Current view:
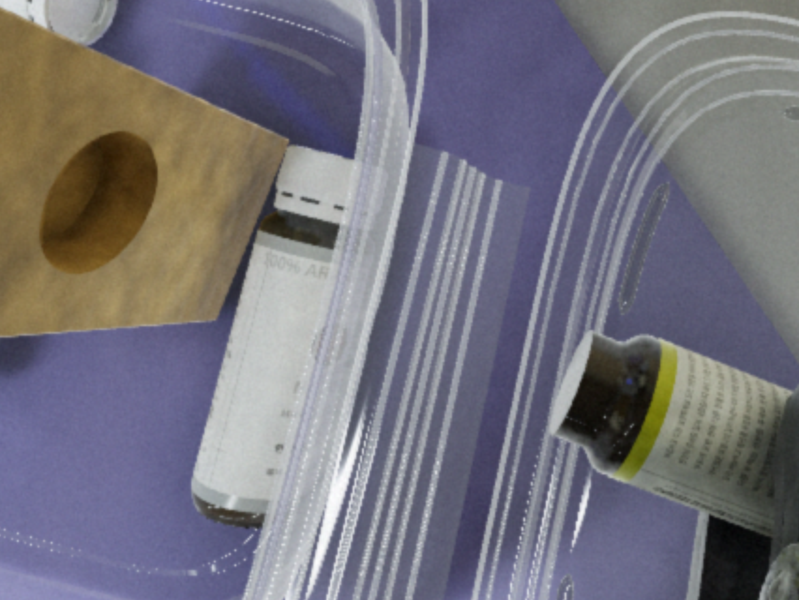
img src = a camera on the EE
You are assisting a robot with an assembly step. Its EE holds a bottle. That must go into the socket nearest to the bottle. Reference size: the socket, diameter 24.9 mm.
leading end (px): (570, 381)
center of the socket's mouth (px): (103, 202)
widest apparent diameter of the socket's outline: 156 px
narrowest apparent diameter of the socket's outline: 98 px
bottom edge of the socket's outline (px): (66, 273)
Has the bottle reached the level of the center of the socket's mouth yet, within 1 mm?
no
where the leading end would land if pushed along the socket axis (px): (122, 207)
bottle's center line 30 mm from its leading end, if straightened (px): (740, 447)
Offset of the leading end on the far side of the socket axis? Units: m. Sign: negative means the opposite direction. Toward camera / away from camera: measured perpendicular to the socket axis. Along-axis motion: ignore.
0.0050
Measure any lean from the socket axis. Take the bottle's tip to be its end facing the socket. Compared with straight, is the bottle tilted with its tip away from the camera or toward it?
It's tilted with its tip toward the camera.
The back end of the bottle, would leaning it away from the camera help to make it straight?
No
